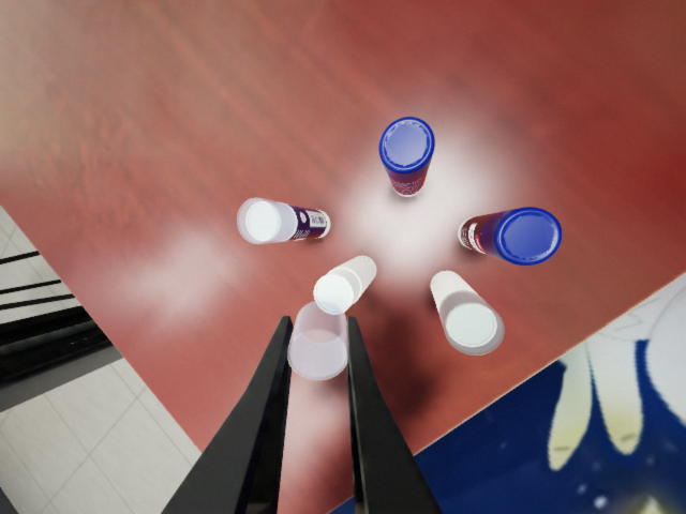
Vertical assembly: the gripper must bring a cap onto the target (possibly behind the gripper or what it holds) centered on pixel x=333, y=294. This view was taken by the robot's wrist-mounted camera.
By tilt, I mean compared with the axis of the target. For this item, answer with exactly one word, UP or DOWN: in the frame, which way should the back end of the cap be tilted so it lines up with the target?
UP

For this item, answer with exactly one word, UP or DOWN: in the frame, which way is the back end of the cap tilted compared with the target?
DOWN

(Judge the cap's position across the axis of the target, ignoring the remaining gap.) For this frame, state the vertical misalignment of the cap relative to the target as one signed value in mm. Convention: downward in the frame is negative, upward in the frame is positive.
-11.0 mm

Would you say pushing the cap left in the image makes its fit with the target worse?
Yes

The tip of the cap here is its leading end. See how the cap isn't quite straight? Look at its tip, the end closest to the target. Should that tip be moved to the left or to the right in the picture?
Right

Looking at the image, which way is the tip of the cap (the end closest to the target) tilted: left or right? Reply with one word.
left

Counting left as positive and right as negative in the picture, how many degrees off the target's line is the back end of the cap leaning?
-16°
